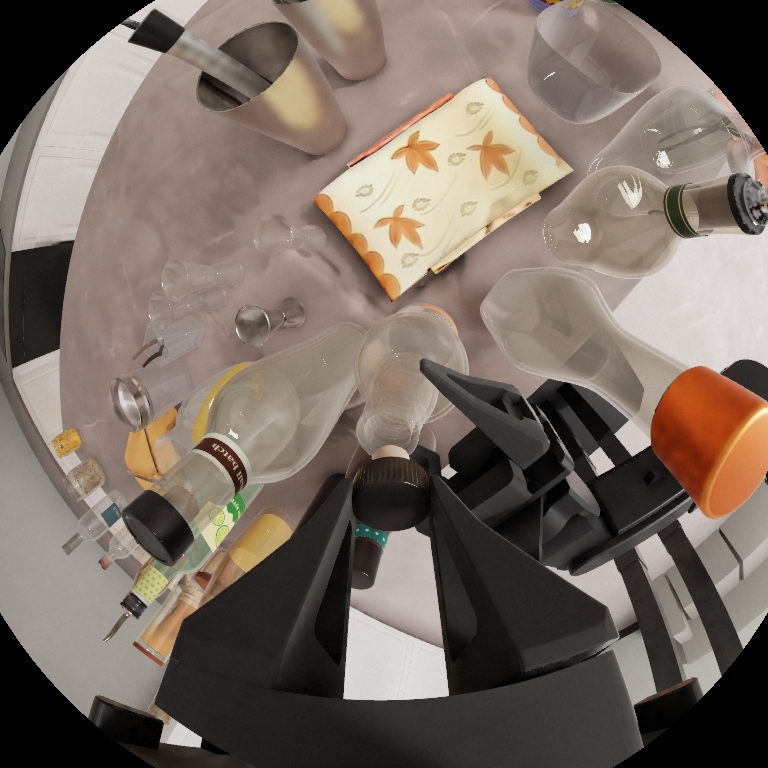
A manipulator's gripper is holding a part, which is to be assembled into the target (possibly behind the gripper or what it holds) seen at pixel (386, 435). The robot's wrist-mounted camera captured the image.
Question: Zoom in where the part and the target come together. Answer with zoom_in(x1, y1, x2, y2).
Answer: zoom_in(300, 370, 470, 540)
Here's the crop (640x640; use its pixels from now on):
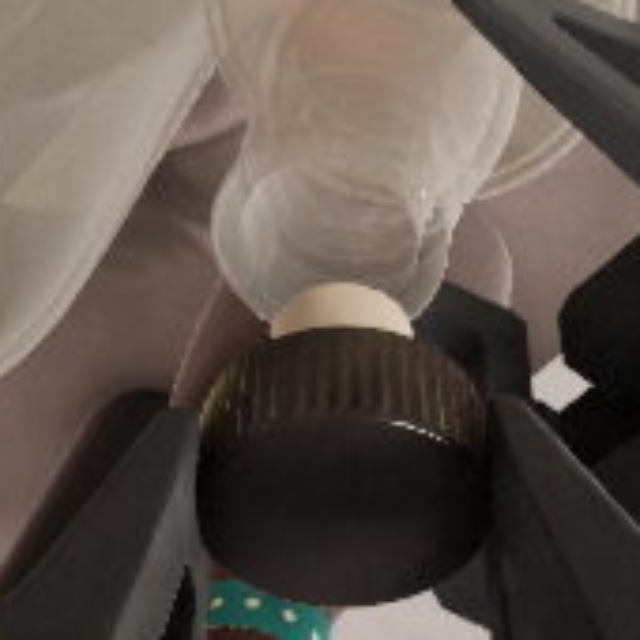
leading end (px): (340, 333)
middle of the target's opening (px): (325, 246)
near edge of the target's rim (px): (351, 168)
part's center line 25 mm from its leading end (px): (344, 505)
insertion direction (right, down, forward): [0.19, -0.35, 0.92]
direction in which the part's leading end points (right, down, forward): [0.00, -0.44, 0.90]
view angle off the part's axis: 40 degrees
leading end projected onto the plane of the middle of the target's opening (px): (367, 245)
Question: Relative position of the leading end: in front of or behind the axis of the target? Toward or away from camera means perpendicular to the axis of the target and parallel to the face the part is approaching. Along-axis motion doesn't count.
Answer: in front
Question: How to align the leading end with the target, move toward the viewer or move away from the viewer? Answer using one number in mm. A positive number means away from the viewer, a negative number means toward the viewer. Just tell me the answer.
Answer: 2
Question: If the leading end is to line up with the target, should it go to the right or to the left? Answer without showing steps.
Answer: left
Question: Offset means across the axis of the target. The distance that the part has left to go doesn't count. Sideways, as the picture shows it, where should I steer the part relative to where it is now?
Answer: Further left
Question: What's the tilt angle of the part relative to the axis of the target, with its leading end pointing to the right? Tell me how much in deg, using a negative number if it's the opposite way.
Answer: -12
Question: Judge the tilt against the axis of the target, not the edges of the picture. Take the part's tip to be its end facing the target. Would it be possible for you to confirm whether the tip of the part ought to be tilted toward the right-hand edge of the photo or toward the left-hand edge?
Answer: It ought to be tilted toward the right-hand edge.
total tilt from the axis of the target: 12 degrees
